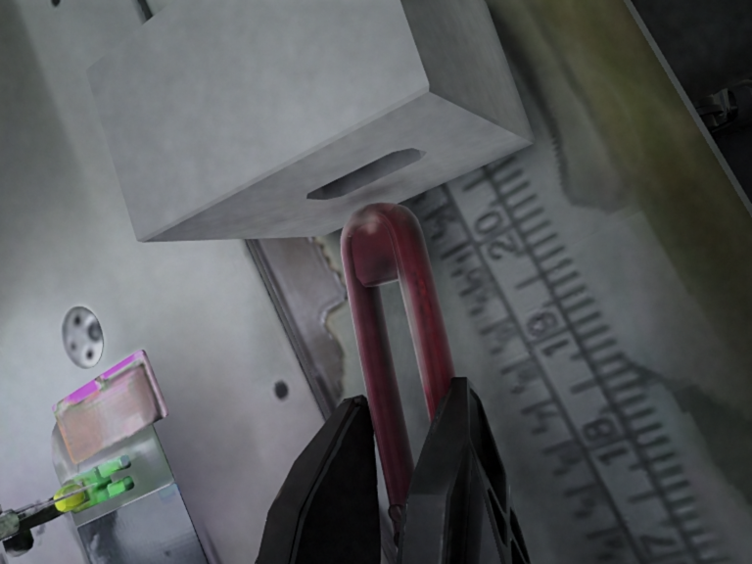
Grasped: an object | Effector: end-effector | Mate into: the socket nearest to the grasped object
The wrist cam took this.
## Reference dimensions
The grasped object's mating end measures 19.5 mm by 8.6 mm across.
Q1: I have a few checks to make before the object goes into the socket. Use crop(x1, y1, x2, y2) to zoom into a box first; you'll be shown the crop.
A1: crop(140, 40, 600, 500)
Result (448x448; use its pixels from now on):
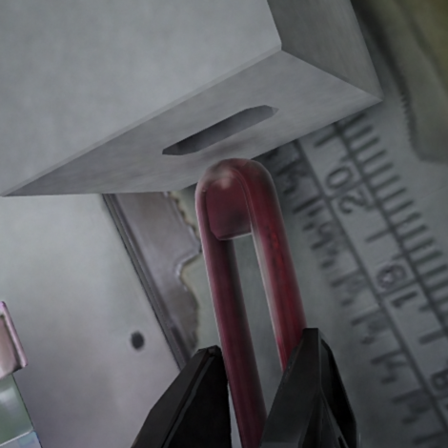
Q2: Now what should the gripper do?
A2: Tilt the object's back end 7 degrees right, pivoting on its leading end. Twist it 8 degrees clockwise, as seen from its back end. Shift the object 16.3 mm towards the camera. Then slide it straight in.
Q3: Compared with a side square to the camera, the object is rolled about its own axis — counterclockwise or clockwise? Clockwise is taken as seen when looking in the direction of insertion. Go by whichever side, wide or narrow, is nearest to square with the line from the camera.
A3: counterclockwise
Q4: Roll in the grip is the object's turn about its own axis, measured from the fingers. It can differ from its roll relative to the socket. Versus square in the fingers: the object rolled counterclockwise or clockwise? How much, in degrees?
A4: 6 degrees counterclockwise
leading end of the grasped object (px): (227, 160)
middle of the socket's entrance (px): (219, 132)
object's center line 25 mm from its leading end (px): (249, 273)
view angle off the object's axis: 79 degrees
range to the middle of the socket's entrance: 11.2 cm
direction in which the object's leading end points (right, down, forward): [-0.19, -0.98, 0.07]
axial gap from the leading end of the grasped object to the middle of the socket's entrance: 2.5 mm
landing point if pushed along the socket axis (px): (223, 150)
